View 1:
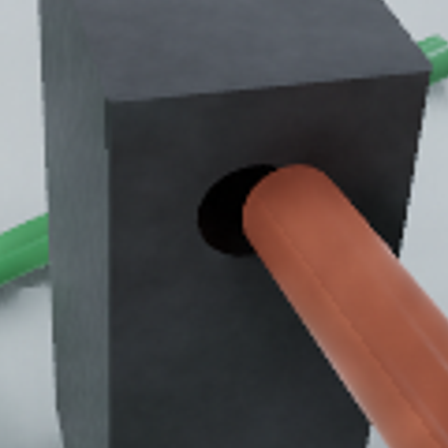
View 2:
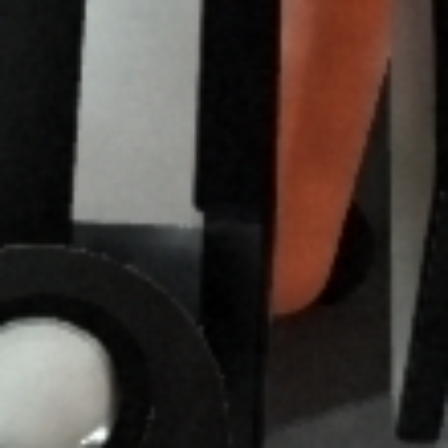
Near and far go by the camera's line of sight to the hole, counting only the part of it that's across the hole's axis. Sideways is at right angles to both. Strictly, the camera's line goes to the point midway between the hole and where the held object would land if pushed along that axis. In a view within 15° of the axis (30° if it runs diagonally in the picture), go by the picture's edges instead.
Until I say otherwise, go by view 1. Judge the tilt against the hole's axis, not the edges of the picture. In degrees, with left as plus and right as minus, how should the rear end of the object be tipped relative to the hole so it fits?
+6°

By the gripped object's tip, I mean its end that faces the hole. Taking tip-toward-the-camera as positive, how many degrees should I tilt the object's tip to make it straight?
5 degrees

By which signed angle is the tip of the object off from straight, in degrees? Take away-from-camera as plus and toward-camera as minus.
+5°

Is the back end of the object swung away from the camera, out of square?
No

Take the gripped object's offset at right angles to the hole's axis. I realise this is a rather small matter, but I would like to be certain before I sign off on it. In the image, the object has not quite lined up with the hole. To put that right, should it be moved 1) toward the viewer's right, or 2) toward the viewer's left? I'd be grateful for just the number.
2
